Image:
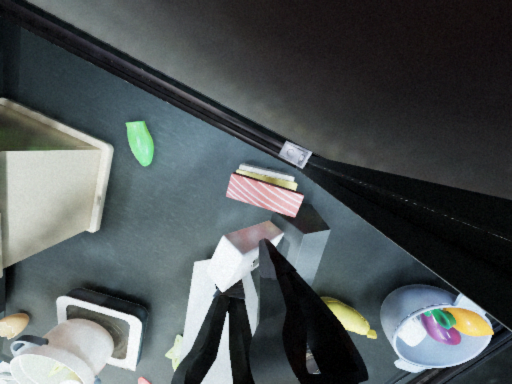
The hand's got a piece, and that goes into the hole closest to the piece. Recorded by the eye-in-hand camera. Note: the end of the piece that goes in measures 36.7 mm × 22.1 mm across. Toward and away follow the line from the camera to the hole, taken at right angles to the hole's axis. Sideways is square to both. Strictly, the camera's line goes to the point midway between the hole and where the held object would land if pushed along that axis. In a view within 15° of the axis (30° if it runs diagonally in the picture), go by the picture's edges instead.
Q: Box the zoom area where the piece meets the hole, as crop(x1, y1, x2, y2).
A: crop(180, 150, 320, 290)
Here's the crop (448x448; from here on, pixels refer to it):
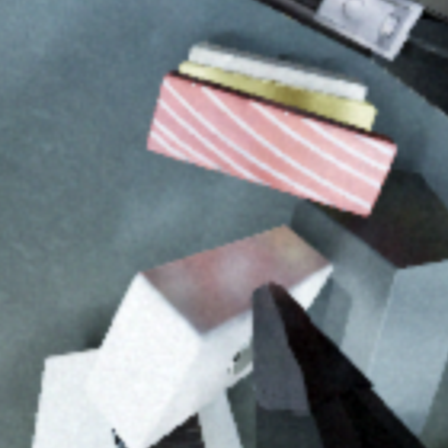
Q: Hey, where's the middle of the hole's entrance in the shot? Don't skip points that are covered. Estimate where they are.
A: (319, 324)
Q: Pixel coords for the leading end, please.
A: (284, 285)
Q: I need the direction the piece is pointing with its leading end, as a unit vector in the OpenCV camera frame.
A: [0.54, -0.01, 0.84]
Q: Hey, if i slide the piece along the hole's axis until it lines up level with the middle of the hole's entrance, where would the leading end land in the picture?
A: (308, 281)
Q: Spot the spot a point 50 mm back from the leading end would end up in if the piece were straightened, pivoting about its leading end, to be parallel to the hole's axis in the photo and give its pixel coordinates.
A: (142, 310)
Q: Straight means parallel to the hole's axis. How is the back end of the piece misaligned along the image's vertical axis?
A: Tilted down
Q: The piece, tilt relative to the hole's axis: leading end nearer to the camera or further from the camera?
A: Further
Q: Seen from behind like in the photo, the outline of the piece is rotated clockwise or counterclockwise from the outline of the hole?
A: clockwise
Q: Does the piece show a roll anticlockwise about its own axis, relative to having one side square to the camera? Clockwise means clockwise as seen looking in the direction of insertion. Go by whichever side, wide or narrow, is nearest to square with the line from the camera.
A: Yes
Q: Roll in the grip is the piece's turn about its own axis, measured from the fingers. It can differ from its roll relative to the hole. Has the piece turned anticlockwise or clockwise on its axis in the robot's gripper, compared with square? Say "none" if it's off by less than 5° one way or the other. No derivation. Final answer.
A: Anticlockwise
